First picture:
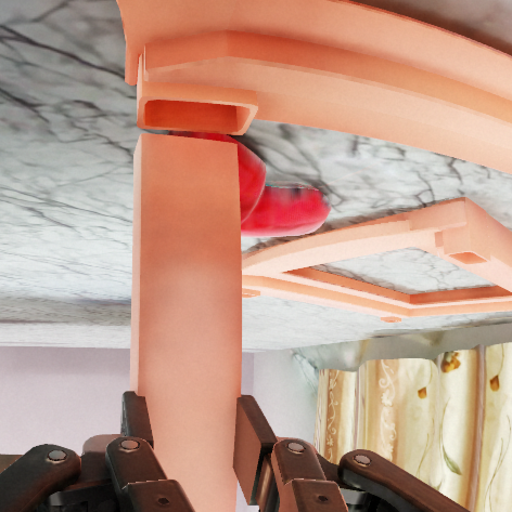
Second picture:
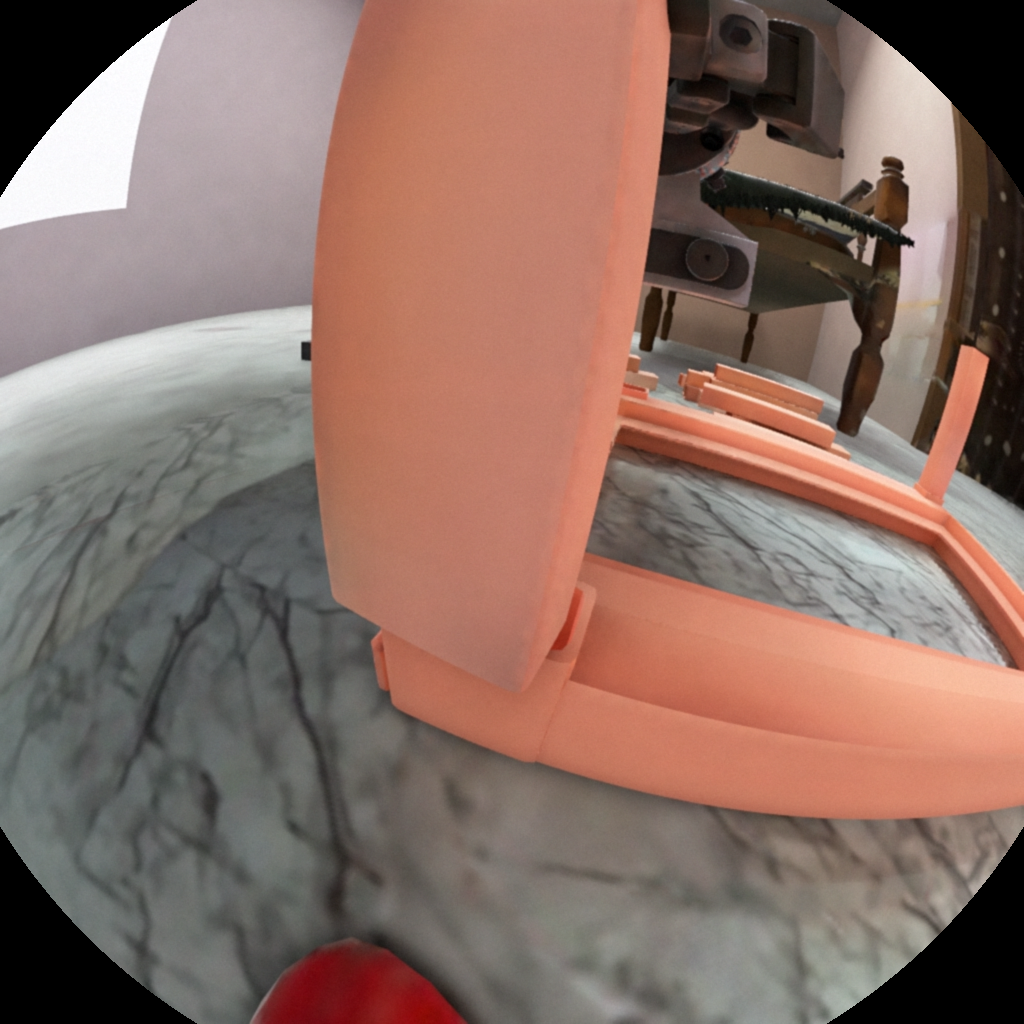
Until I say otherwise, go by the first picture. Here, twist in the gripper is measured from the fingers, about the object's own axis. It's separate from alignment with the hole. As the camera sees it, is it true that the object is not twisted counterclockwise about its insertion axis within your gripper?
Yes
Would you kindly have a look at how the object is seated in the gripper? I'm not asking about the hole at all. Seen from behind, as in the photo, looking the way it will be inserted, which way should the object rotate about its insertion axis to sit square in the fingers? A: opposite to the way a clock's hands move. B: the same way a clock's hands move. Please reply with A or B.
A
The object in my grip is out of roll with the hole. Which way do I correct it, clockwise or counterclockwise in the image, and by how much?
Counterclockwise, by 5°.
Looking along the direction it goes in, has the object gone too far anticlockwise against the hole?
No
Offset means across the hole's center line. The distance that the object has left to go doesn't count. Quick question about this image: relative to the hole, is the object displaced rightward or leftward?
It's displaced leftward.
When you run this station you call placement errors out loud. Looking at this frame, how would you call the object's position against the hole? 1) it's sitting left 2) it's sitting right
1
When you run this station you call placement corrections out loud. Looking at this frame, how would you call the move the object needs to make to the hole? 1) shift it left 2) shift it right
2
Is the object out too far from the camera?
Yes
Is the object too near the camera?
No
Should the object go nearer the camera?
Yes
